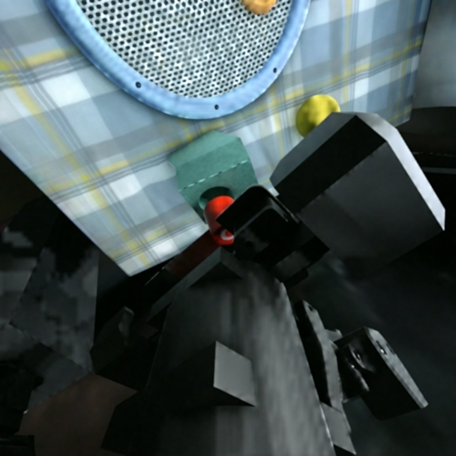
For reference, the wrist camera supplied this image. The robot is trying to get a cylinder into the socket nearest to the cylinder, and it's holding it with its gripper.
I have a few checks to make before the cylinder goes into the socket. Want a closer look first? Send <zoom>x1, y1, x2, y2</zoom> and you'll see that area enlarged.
<zoom>170, 160, 270, 260</zoom>
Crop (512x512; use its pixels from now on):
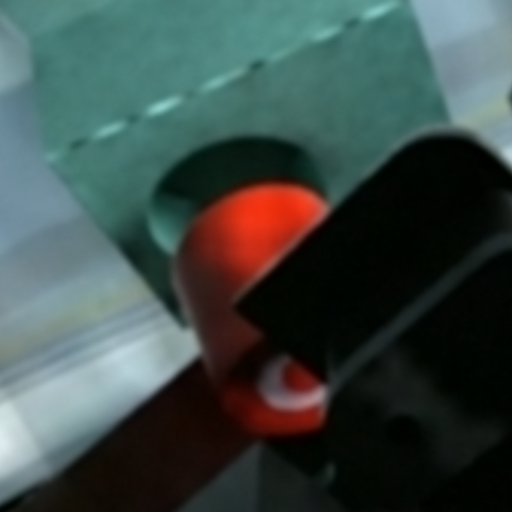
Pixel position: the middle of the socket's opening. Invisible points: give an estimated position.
(239, 205)
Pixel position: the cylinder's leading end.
(253, 251)
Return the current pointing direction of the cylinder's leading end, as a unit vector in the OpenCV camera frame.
[-0.34, -0.72, 0.60]
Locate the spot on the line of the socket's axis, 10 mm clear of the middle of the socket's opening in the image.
(250, 246)
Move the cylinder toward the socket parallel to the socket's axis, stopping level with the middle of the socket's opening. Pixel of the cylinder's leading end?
(241, 205)
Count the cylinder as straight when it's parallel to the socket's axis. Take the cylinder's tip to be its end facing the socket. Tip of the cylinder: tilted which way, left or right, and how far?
8° to the left
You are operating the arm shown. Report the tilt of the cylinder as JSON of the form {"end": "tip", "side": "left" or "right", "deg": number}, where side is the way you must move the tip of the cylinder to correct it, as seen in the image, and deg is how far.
{"end": "tip", "side": "right", "deg": 8}
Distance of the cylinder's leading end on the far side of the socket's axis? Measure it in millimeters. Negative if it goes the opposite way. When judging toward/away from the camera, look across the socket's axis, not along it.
+0.1
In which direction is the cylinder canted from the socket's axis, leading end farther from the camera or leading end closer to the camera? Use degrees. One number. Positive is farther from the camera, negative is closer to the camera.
+2
